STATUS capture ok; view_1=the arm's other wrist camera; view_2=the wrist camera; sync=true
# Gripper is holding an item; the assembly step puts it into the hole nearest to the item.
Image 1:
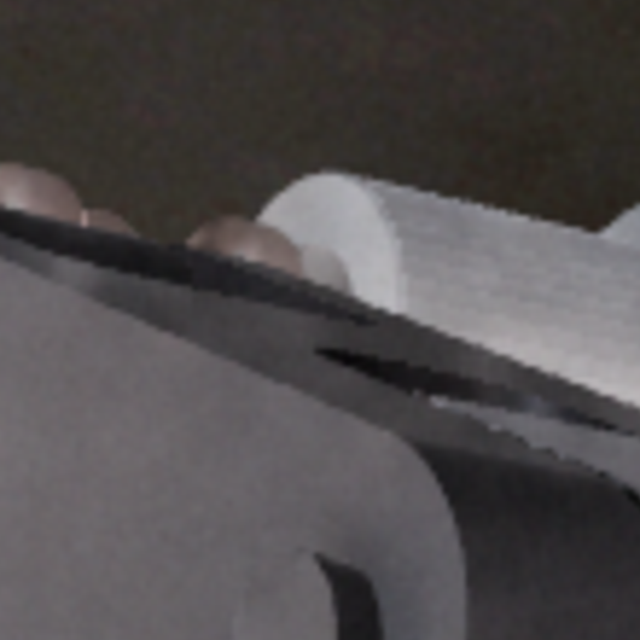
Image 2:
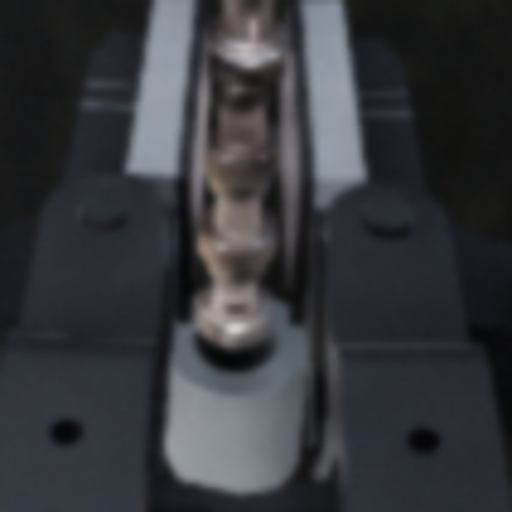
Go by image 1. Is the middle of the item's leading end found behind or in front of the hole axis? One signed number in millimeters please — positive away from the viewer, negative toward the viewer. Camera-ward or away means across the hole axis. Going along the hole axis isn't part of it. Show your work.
Image 1: leading end at [267, 315], hole at [299, 334]
Image 2: leading end at [234, 324], hole at [235, 340]
Let g be the gap along the axis, d the offset away from image 1's camera, and s the offset downward in image 1
s ≈ -0.8 mm
In image 1 it looks 2.3 mm out along the axis: 0.84 g + 0.54 d = 2.3
In image 2 it looks -0.3 mm across the axis (right is positive): -0.63 d - 0.77 s = -0.3
Solving: g = 1.8 mm, d = 1.5 mm
Answer: 1.5
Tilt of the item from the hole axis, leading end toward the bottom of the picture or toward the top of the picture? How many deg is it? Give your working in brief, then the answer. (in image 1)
Leading end at [267, 315]
10 mm back along its center line: [136, 286]
If it were straight, that would be at [136, 288]
The difference has a component of 2.3 px toward the top of the picture
At about 15.66 px/mm, that's 2.3 / 15.66 = 0.1 mm
Its tail end leans asin(0.1 / 10) = 1° that way, so its leading end points toward the bottom of the picture
Answer: 1° down
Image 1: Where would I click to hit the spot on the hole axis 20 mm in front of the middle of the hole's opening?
[32, 280]
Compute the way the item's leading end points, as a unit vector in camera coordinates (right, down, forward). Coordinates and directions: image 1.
[0.80, 0.17, 0.57]
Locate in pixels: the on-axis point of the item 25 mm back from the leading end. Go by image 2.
[238, 202]
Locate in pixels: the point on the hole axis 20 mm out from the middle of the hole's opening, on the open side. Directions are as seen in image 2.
[238, 248]
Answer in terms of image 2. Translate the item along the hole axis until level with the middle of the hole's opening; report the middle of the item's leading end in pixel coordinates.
[233, 332]
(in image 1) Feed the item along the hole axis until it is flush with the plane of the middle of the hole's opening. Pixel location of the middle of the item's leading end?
[289, 319]
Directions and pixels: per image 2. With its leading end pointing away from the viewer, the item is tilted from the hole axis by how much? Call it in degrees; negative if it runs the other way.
-1
